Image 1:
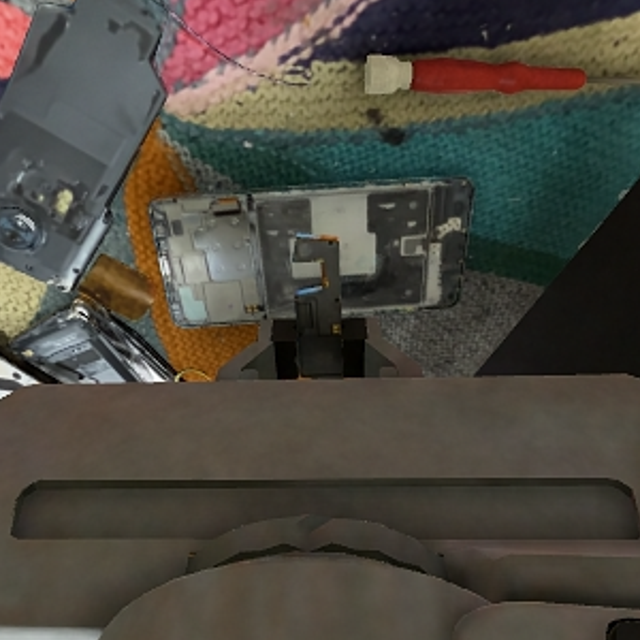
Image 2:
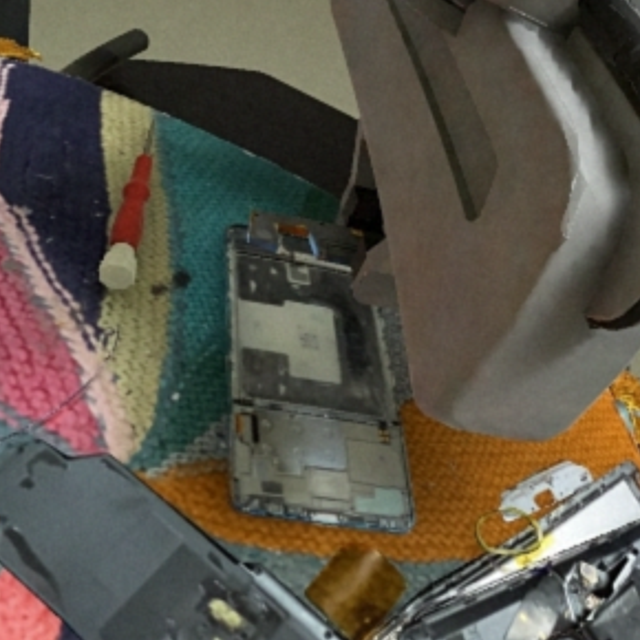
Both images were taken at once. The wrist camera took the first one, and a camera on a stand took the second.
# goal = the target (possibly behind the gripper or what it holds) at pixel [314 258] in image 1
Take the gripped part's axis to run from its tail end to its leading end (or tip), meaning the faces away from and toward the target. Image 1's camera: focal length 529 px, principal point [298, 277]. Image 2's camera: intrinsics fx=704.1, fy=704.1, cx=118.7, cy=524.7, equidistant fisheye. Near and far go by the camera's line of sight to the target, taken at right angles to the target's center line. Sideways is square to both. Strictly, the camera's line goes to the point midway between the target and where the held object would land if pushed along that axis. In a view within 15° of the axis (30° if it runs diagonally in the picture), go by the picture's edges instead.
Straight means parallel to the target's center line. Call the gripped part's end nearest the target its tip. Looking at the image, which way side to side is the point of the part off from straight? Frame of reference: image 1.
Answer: Right
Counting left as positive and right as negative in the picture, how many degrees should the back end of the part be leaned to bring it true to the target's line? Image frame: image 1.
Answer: -3°
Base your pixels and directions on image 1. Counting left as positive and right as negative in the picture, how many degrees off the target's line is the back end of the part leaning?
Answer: 3°
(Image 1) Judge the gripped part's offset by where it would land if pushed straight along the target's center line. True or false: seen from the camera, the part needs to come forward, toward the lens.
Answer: False
